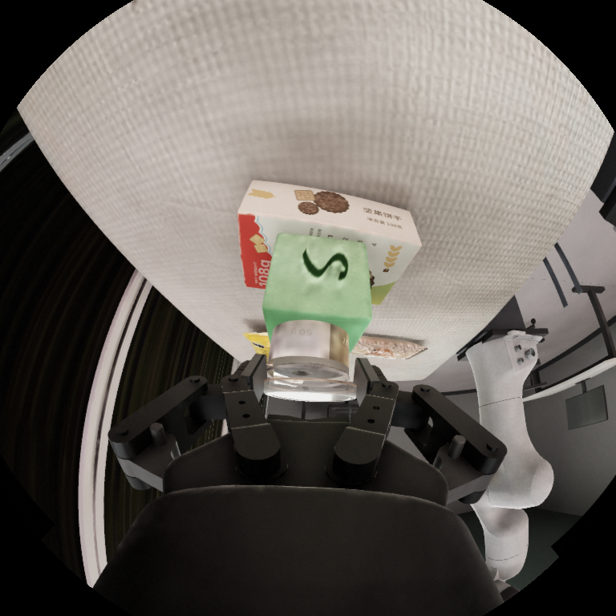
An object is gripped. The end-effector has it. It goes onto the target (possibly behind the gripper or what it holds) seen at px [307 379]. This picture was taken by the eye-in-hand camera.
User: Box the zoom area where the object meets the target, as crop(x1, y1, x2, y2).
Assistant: crop(230, 290, 410, 470)
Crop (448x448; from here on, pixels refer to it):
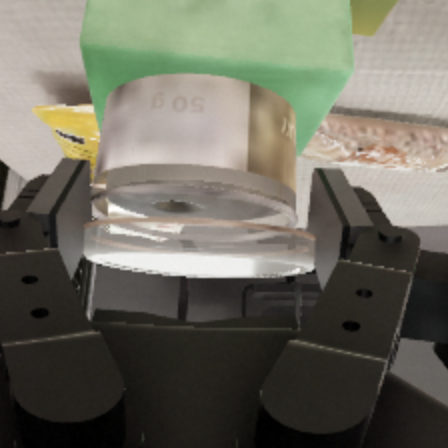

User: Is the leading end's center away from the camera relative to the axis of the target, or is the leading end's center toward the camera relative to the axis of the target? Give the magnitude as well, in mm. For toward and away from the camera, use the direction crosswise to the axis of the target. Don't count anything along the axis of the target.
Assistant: Hard to tell from this view: somewhere between 13.0 mm toward and 2.0 mm toward. A closer look or another angle would help.

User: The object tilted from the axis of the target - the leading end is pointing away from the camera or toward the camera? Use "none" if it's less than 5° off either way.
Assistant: none

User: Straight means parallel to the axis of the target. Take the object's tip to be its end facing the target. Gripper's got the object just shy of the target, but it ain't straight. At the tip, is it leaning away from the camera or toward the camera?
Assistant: Toward

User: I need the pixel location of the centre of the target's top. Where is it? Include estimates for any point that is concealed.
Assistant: (191, 221)

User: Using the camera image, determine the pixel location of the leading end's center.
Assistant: (200, 238)

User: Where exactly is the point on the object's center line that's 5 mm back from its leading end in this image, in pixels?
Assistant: (199, 257)

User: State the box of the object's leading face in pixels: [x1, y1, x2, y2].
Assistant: [81, 216, 319, 254]

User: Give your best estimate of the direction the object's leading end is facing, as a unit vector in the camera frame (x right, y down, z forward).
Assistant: [0.06, -0.89, 0.45]

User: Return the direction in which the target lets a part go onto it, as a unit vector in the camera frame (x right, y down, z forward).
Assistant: [0.07, -0.87, 0.49]

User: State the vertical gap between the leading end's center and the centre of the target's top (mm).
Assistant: 6.0 mm
